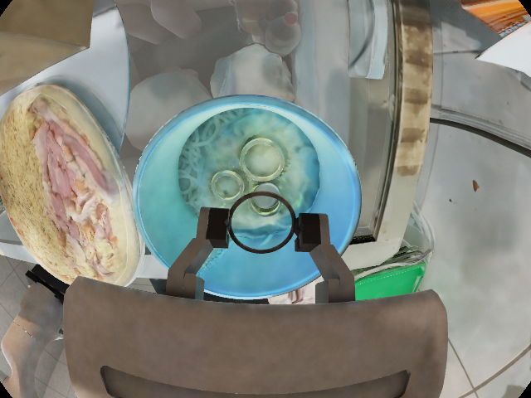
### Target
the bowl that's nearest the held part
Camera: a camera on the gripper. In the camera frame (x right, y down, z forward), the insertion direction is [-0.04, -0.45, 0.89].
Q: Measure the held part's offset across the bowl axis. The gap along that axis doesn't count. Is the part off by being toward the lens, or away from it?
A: Toward the lens, 14.7 mm.
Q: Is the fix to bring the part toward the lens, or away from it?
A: Away from the lens, 14.7 mm.
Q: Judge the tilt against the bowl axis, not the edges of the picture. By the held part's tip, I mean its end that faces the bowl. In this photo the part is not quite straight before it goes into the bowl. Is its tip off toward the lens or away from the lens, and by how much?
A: Away from the lens, 7°
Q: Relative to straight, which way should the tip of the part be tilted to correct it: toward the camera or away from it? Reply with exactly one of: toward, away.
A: toward
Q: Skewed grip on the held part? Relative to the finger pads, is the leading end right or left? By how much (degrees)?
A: Hard to tell from this view: probably between 7° left and 44° right. I'd look again from closer, or from another side.
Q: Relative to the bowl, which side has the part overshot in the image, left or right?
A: Right
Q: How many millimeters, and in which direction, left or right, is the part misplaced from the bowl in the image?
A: 10.4 mm, right
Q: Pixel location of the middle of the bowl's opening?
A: [244, 224]
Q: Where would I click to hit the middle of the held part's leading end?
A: [261, 223]
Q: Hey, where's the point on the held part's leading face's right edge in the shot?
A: [295, 223]
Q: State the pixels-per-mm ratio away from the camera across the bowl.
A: 1.2
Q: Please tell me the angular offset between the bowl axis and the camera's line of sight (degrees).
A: 33°
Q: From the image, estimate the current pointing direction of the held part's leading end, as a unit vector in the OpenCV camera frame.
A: [-0.04, -0.34, 0.94]
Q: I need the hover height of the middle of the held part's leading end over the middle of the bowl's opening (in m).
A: 0.0213 m
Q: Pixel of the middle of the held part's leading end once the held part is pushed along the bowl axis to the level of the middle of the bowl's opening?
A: [260, 205]
